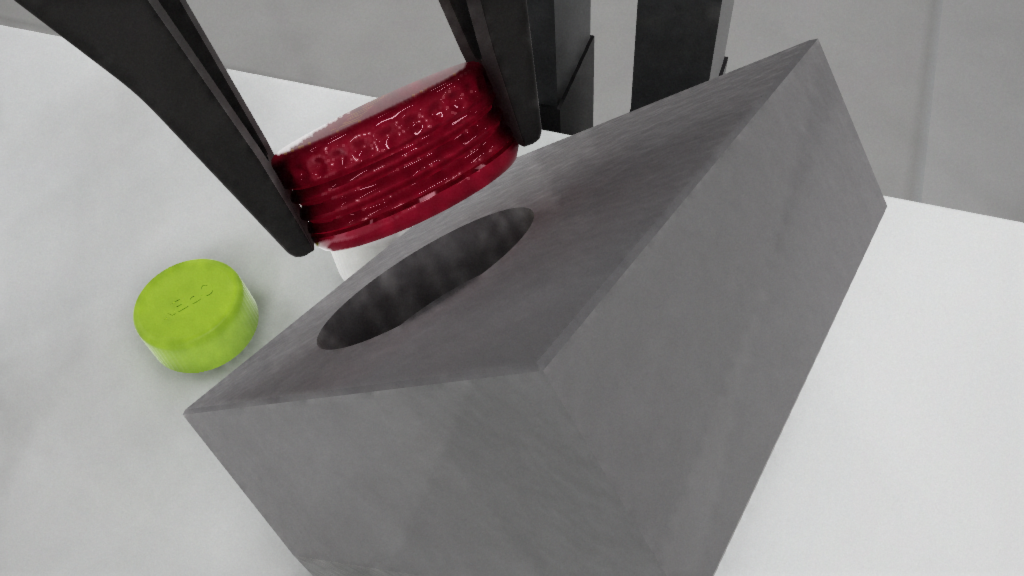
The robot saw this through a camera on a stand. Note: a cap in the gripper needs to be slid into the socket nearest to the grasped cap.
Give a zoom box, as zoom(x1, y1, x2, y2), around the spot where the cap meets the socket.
zoom(180, 0, 720, 540)
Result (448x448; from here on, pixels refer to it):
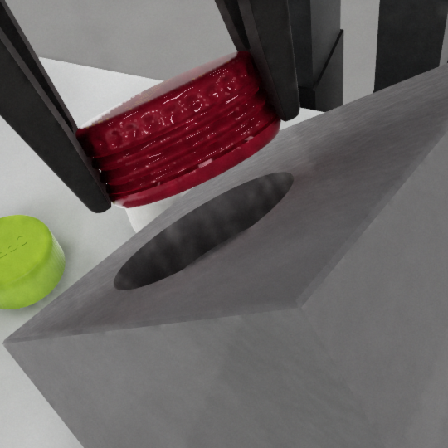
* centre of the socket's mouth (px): (202, 227)
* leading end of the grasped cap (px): (198, 165)
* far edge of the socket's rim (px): (193, 209)
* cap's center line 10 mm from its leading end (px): (176, 121)
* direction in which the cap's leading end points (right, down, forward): [0.40, 0.85, 0.33]
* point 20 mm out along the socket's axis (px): (150, 144)
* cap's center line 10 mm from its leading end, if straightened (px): (172, 123)
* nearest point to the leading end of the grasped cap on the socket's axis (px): (173, 181)
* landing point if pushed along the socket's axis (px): (226, 211)
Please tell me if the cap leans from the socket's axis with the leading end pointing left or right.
left
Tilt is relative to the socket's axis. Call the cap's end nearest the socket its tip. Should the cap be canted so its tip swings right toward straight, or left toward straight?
Right
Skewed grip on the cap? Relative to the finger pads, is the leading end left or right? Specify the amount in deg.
0°
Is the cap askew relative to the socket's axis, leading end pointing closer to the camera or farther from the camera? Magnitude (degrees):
3° farther
